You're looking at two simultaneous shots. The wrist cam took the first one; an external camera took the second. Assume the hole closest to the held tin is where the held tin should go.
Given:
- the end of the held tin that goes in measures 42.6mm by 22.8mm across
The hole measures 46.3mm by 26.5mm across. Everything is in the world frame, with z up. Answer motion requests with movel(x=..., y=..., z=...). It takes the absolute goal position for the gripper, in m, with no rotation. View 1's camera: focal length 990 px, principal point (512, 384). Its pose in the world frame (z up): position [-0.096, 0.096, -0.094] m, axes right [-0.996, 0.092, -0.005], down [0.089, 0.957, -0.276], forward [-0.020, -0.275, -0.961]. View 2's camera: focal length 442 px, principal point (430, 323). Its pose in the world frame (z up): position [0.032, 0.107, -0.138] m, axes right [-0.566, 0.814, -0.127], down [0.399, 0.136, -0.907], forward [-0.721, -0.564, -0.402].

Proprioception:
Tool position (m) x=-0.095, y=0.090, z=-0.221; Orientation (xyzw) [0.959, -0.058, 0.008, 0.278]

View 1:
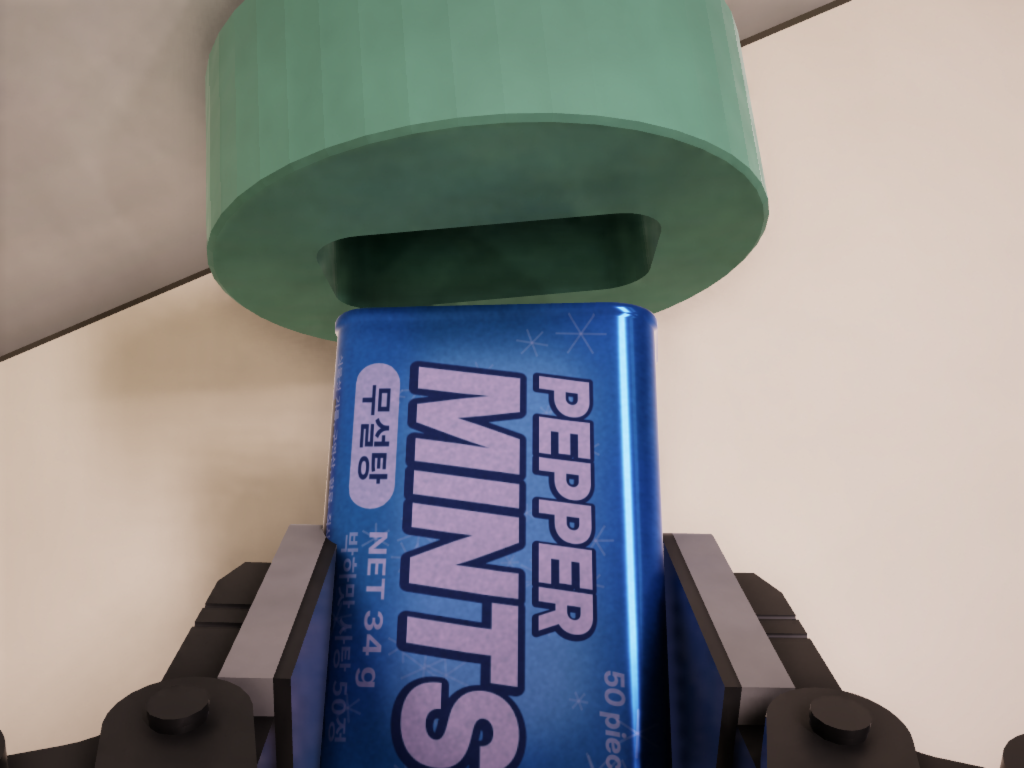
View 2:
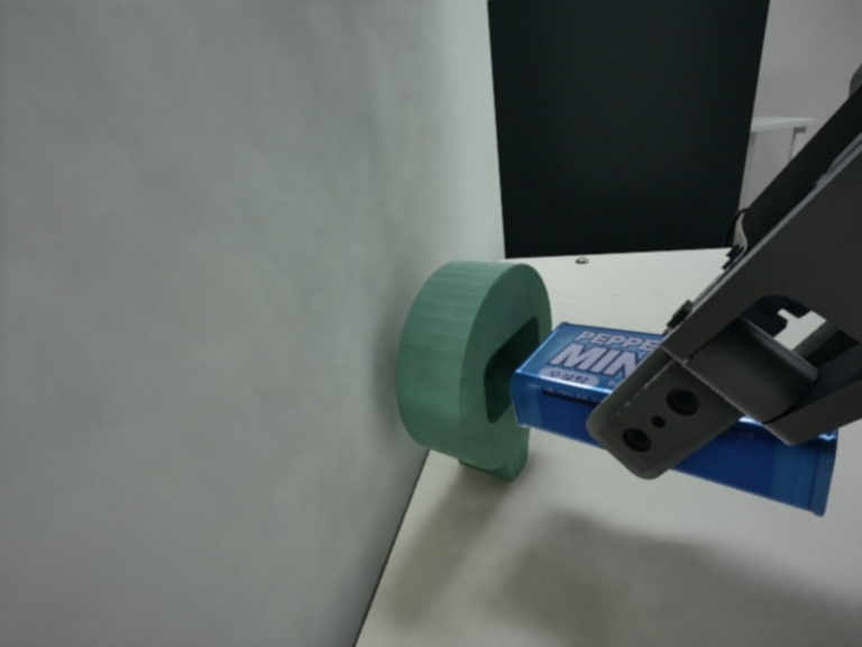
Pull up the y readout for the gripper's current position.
0.090
